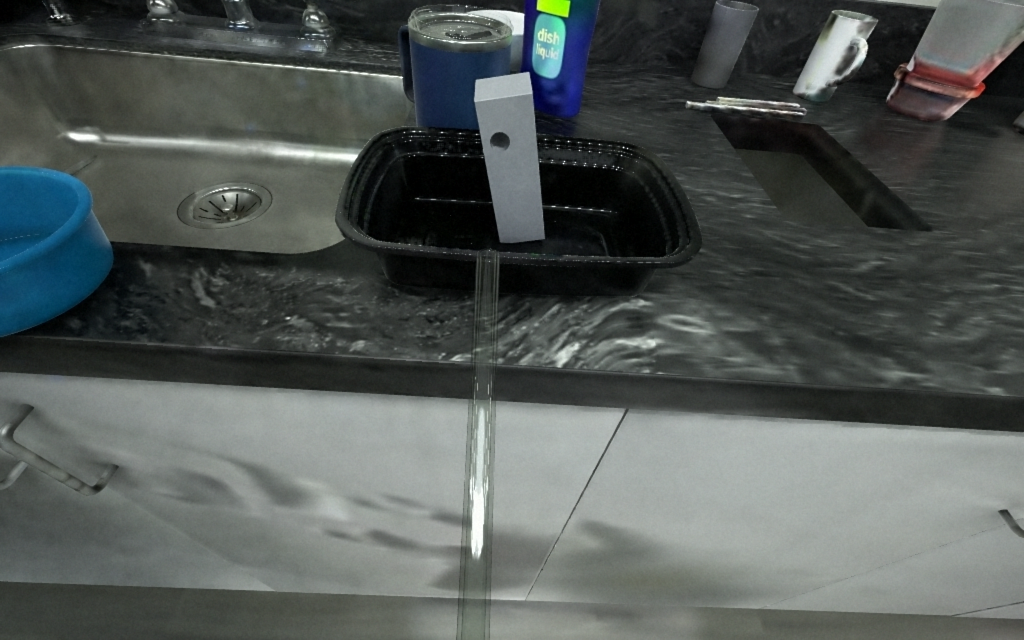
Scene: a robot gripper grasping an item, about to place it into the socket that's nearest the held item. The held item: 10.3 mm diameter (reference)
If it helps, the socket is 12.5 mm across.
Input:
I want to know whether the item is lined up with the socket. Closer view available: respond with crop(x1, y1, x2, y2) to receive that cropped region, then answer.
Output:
crop(300, 70, 640, 410)
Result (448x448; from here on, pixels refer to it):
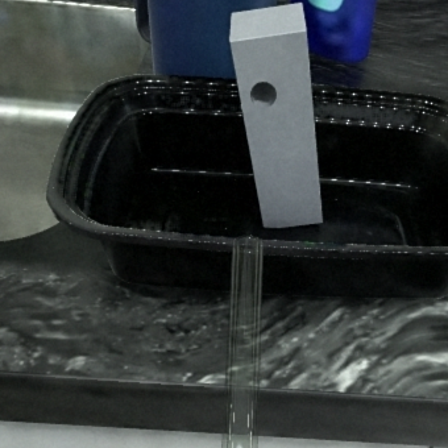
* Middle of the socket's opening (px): x=263, y=95
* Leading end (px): x=247, y=242
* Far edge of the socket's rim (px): x=263, y=107
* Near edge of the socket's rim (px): x=263, y=81
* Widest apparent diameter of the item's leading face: 31 px
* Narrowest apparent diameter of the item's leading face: 16 px
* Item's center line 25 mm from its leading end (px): x=245, y=311
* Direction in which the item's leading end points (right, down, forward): [0.01, -0.92, 0.39]
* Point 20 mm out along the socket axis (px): x=263, y=115
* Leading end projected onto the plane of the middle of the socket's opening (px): x=249, y=89
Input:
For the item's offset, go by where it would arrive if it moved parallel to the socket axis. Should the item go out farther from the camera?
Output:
Yes
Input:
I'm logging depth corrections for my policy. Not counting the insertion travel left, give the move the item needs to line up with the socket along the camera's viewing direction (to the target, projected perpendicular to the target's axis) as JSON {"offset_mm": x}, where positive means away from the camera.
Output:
{"offset_mm": 2.5}
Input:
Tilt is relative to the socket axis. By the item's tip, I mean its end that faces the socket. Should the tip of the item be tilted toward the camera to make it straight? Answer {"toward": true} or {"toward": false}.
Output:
{"toward": false}
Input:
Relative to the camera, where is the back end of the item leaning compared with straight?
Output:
Away from the camera
